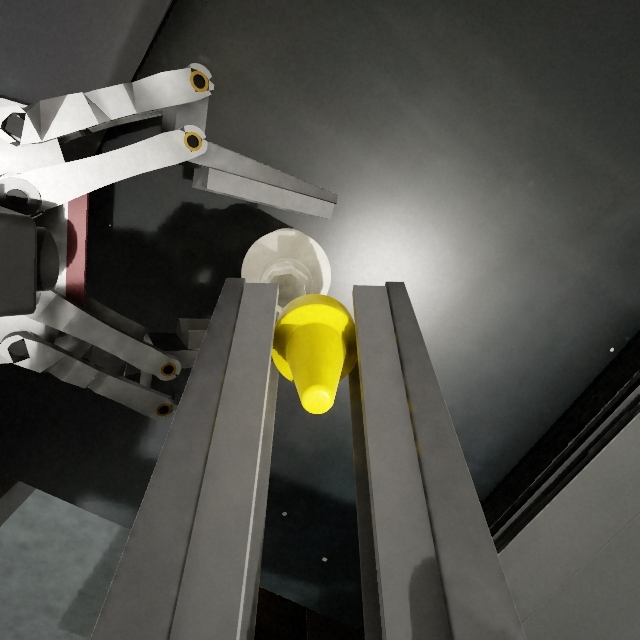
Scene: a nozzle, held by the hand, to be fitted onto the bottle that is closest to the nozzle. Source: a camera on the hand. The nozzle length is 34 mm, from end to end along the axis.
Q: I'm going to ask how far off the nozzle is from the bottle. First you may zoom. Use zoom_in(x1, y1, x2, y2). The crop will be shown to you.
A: zoom_in(210, 210, 430, 430)
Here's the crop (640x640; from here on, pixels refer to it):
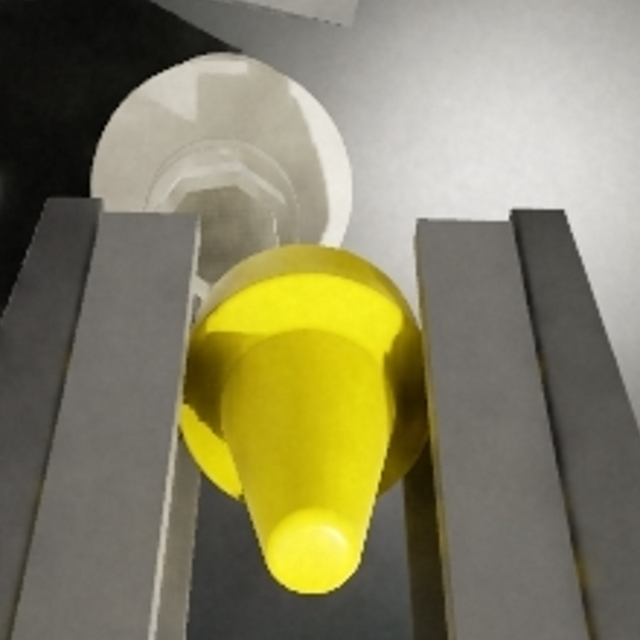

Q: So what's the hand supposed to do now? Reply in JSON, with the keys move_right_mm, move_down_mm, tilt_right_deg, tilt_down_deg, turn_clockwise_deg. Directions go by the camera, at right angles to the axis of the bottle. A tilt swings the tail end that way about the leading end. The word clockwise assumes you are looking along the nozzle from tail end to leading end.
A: {"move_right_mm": -7.2, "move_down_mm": -6.0, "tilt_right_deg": 4, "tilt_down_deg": -1, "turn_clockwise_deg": 0}
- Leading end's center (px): (305, 354)
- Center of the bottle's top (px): (220, 244)
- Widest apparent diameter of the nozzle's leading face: 231 px
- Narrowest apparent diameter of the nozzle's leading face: 217 px
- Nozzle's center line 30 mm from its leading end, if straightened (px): (343, 512)
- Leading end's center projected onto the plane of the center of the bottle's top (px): (291, 299)
